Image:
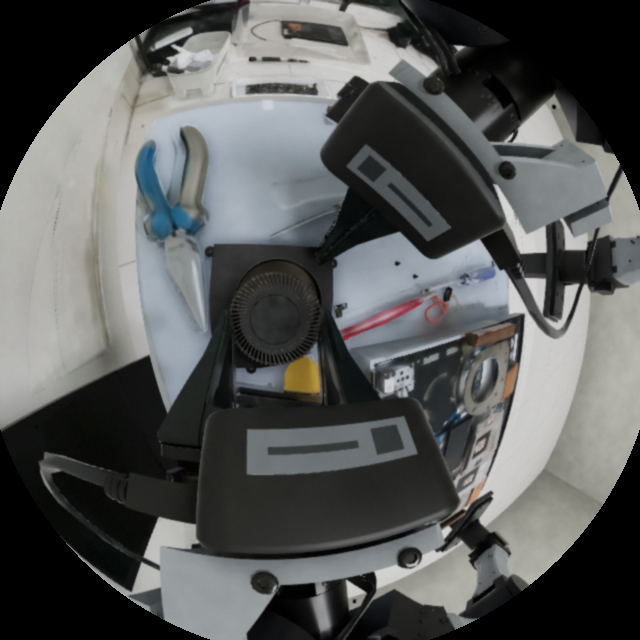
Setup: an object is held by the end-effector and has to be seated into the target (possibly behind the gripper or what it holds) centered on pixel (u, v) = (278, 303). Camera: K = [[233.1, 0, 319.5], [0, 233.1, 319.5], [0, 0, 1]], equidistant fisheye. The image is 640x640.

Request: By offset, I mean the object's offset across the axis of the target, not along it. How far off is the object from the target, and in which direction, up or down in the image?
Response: 9.1 mm down
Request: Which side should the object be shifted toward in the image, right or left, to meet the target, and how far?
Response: Right, 3.6 mm
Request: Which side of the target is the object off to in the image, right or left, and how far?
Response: Left, 3.6 mm
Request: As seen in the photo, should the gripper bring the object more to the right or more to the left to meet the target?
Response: It should bring it more to the right.
